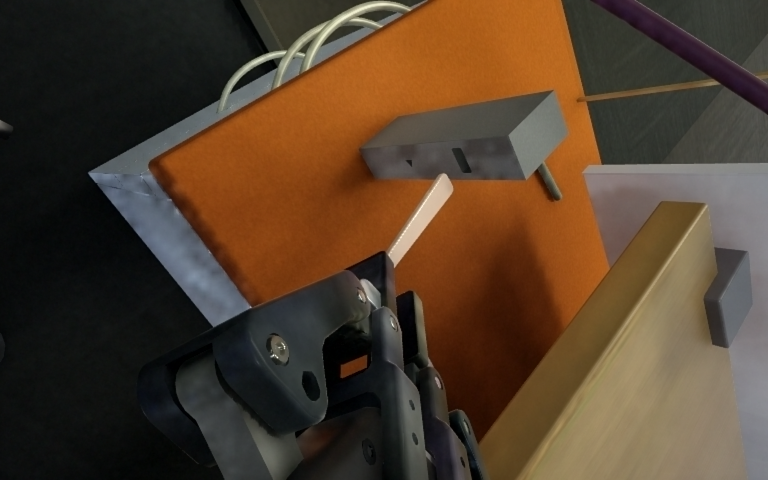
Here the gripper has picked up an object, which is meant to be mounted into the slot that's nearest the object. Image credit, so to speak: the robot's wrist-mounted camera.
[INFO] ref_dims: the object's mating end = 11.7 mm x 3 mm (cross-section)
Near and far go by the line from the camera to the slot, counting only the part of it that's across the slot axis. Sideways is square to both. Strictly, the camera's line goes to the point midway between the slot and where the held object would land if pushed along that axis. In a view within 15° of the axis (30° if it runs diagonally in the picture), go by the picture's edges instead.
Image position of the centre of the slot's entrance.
[461, 160]
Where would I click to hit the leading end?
[448, 180]
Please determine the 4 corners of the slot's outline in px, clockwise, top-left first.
[450, 148], [460, 147], [472, 173], [462, 173]
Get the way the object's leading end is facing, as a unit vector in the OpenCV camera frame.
[0.51, -0.67, 0.53]
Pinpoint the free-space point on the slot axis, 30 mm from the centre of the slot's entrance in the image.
[427, 193]
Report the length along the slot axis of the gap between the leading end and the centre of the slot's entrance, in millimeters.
22
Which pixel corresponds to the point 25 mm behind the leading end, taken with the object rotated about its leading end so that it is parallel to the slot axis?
[416, 211]
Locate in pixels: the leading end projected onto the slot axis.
[436, 184]
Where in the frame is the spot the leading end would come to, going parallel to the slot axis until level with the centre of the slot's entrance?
[473, 155]
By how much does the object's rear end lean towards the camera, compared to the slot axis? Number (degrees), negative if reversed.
9.0
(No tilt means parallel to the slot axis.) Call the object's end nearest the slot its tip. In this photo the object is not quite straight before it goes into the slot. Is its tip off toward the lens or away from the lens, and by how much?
Away from the lens, 9.0°
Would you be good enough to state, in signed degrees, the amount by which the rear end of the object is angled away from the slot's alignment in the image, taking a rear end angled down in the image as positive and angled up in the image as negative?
+7.3°
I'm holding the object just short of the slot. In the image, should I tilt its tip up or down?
Down
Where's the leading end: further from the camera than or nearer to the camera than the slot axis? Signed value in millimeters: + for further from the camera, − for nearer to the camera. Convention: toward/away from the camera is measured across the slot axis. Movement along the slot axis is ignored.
-10
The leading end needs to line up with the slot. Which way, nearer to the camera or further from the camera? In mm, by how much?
10 mm further
